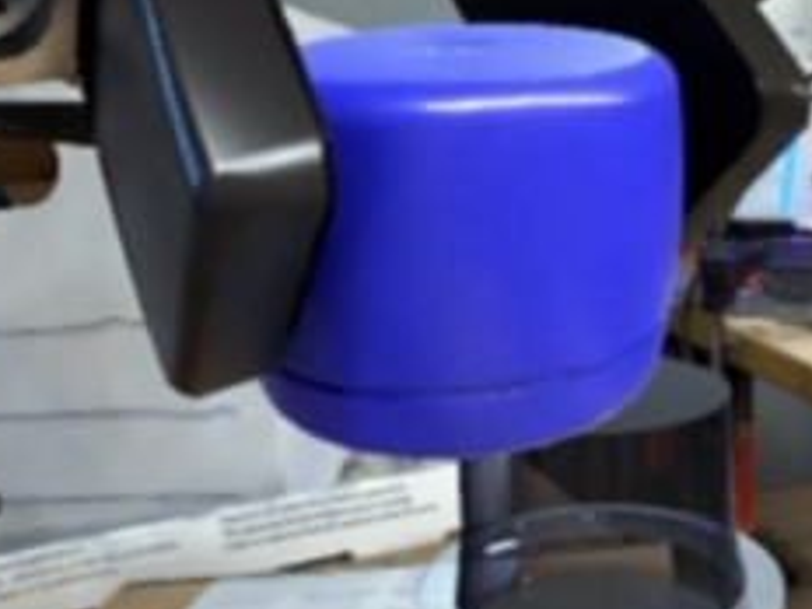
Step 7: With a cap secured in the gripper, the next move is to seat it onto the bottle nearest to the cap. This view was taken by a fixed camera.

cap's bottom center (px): (459, 353)
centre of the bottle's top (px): (593, 386)
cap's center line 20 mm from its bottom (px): (451, 75)
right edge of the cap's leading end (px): (659, 348)
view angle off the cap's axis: 63°
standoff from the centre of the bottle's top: 0.53 cm
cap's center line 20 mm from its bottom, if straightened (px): (450, 71)
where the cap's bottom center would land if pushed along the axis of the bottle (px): (463, 423)
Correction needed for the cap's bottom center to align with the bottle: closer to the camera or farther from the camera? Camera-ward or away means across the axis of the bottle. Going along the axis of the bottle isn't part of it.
farther
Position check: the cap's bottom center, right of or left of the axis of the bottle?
left
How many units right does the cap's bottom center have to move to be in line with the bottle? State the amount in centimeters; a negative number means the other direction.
+1.03
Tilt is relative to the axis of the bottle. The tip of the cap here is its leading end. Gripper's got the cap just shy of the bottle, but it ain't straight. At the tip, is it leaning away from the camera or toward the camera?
Away
